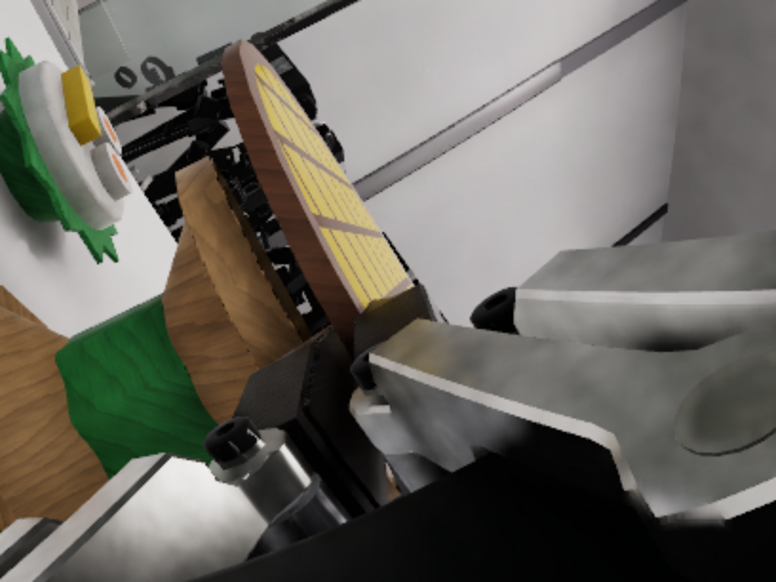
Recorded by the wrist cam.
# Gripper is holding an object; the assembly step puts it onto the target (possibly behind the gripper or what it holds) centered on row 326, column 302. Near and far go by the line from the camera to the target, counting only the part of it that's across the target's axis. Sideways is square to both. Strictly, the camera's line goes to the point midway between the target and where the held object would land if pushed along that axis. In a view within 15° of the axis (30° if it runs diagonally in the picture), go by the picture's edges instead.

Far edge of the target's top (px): (307, 326)
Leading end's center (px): (381, 300)
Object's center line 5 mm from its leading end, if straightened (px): (397, 291)
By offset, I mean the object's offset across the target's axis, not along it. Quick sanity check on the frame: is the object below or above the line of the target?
Below
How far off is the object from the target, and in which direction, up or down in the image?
4.0 mm down
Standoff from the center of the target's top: 22.1 mm
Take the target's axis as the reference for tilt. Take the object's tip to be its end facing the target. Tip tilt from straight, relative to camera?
11° away from the camera.
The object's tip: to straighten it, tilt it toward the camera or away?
Toward, by 11°.
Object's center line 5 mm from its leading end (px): (397, 291)
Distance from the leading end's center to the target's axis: 13.7 mm
